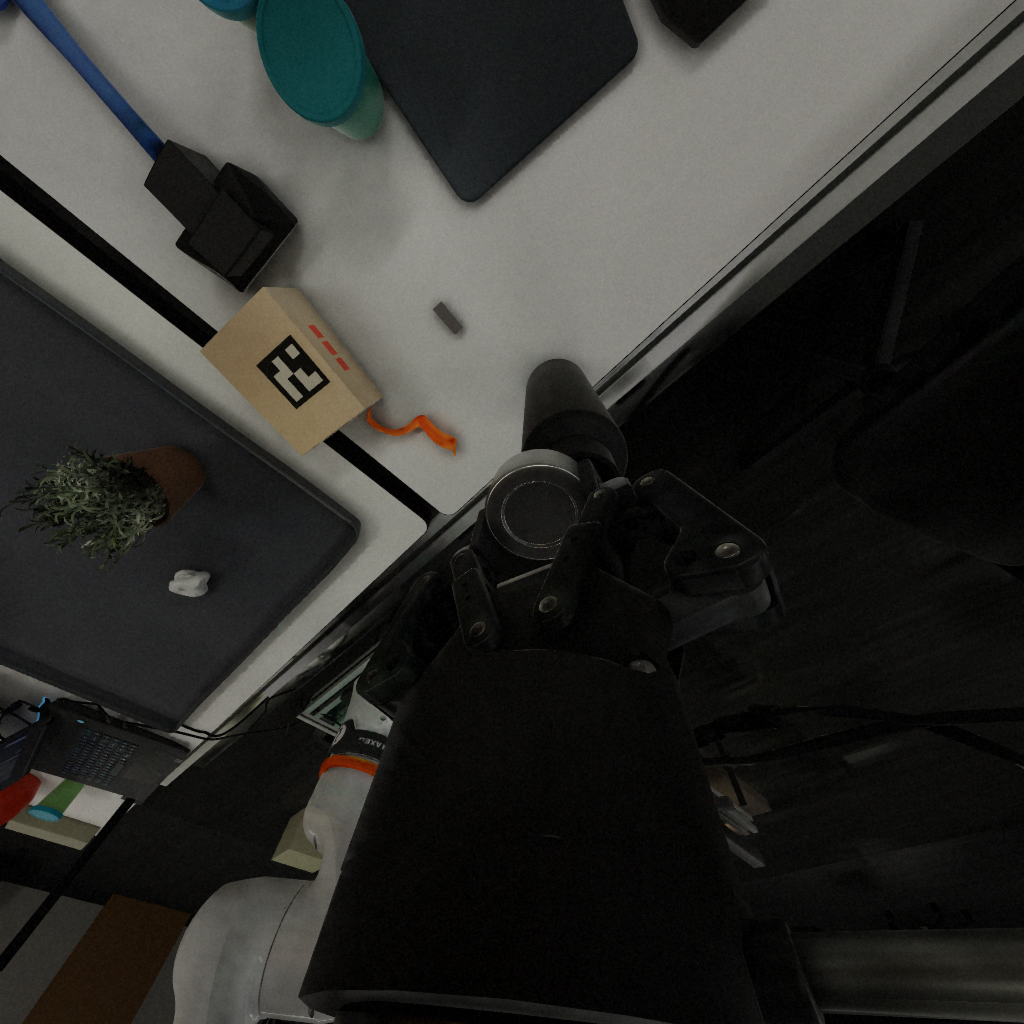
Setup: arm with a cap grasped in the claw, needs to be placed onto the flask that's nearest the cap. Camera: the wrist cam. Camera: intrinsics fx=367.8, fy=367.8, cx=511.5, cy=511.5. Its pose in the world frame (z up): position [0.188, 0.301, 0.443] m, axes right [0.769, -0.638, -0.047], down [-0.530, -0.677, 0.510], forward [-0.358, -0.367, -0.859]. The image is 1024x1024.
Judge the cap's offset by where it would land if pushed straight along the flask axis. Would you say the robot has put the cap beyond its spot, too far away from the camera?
No
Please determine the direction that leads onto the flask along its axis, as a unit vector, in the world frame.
[0.00, 0.00, -1.00]
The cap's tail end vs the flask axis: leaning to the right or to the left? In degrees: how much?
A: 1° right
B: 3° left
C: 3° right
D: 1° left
B
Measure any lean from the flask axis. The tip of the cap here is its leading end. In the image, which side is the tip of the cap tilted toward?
Right
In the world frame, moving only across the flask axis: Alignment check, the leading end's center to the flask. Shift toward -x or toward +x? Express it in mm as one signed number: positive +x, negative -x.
17.1
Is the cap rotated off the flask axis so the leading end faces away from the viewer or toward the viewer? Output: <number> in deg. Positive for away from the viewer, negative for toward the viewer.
2
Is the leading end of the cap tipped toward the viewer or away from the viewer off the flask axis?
Away
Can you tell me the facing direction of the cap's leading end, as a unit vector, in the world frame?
[0.02, -0.06, -1.00]
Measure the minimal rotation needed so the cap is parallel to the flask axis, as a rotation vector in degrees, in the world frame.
[3, 1, 0]
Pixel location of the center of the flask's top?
(580, 491)
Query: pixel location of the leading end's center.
(540, 497)
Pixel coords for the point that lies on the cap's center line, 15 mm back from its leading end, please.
(539, 509)
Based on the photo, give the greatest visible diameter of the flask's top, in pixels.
85
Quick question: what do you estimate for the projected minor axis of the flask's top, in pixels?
73
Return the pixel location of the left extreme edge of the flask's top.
(538, 497)
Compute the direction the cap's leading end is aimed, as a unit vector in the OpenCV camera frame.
[0.10, -0.48, 0.87]
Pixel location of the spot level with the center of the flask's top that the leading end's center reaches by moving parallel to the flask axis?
(540, 488)
